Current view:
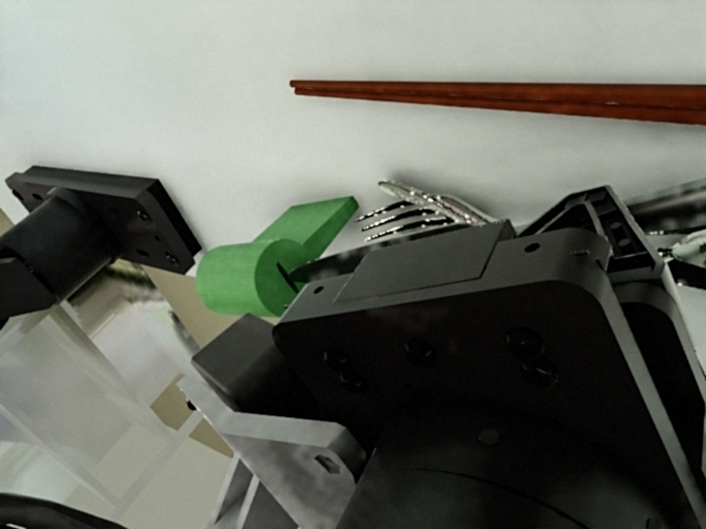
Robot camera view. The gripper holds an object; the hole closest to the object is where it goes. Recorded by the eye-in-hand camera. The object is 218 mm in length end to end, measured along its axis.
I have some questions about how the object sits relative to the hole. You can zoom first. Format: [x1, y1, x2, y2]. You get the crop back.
[230, 180, 370, 320]
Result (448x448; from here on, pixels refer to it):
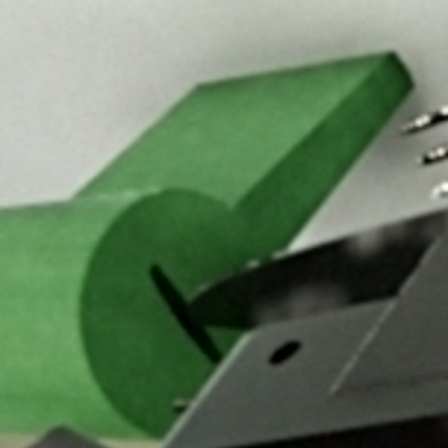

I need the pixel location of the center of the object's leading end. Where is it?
[186, 316]

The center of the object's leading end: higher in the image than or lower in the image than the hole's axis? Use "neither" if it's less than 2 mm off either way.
neither

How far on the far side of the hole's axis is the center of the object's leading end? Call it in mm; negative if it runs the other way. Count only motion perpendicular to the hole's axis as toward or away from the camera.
-1.9

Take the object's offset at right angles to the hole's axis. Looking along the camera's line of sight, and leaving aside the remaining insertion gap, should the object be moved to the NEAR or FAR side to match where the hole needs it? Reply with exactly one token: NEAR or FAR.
FAR

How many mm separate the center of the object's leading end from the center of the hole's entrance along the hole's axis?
3.0 mm

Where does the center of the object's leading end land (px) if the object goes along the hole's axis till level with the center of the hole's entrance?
[174, 317]

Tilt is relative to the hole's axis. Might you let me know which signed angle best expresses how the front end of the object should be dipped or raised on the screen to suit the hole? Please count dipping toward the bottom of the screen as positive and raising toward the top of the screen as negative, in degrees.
-6.6°

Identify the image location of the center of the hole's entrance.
[185, 315]

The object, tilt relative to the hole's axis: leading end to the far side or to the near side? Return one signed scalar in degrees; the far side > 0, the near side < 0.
-5.6

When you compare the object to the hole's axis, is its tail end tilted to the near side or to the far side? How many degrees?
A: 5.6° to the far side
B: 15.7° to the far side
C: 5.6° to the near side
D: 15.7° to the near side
A

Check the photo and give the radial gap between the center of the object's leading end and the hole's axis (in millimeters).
2.0
